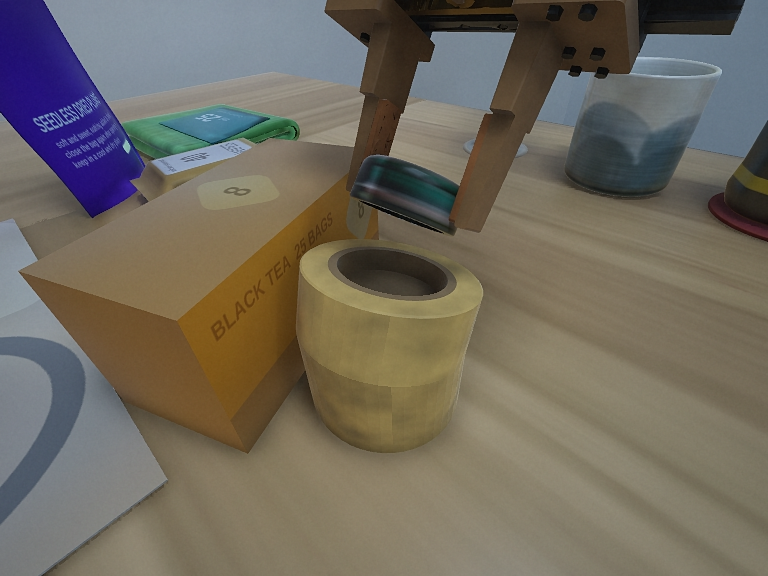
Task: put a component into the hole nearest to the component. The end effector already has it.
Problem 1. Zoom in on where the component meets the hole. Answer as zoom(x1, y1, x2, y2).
zoom(250, 130, 460, 340)
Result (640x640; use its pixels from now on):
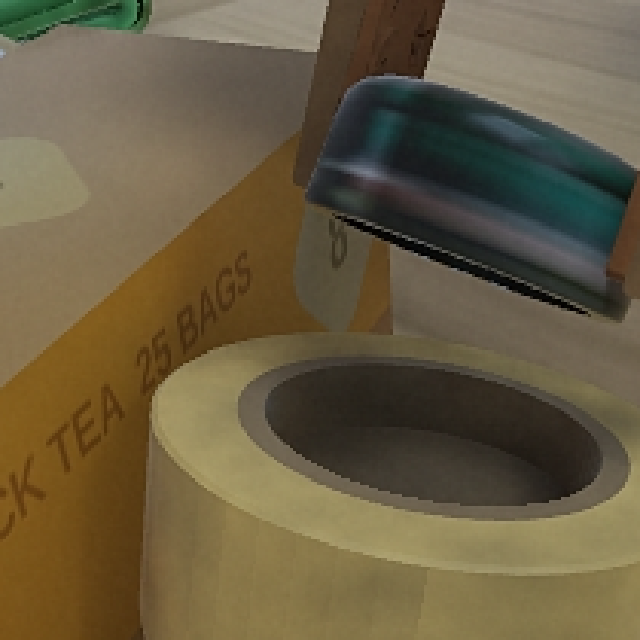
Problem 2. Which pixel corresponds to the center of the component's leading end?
(461, 266)
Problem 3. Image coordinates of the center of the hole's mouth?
(435, 425)
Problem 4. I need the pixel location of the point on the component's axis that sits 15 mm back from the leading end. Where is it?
(507, 147)
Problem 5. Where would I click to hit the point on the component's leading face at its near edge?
(473, 261)
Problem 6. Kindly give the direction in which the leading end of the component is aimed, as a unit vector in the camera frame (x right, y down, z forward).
[-0.36, 0.92, 0.15]
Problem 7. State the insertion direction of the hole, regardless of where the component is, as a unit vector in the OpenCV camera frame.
[-0.15, 0.89, 0.43]
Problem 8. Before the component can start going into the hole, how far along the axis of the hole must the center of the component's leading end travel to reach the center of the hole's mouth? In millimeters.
21.0 mm
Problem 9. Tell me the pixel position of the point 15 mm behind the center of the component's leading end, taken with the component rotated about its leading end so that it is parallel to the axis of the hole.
(484, 140)
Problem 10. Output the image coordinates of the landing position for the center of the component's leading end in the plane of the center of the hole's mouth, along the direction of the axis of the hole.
(433, 423)
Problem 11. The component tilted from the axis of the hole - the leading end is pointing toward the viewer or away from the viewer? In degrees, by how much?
Toward, 17°
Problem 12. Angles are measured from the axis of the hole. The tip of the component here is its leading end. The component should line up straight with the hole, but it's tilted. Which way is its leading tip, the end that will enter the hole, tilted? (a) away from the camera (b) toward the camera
b
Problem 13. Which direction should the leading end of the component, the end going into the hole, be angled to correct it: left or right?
right
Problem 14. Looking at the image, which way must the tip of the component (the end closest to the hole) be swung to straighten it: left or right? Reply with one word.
right
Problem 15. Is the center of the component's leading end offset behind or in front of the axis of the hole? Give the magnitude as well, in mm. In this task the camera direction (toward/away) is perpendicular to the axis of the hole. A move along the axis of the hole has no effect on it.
Behind, 0.8 mm
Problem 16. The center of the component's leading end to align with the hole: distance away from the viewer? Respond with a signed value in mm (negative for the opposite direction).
-0.8
